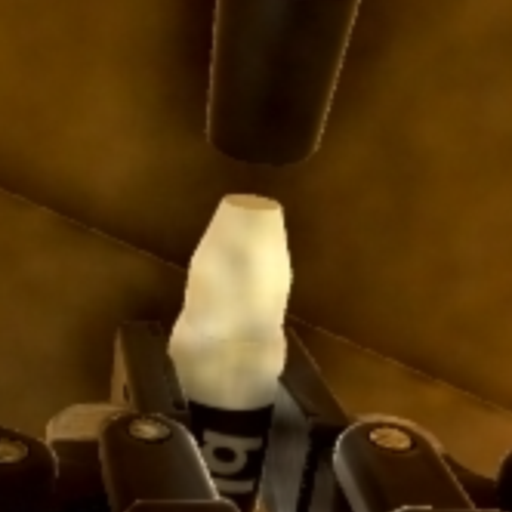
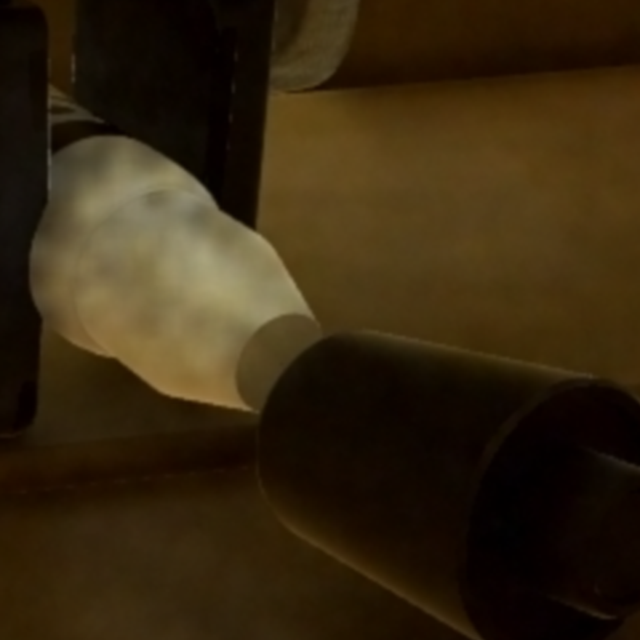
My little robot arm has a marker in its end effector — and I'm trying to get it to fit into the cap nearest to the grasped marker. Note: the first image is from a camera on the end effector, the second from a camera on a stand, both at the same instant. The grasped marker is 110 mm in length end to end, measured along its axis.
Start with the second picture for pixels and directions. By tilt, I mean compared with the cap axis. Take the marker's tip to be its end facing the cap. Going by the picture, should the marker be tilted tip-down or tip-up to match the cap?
tip-up
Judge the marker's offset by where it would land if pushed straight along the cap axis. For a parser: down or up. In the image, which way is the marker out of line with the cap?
up
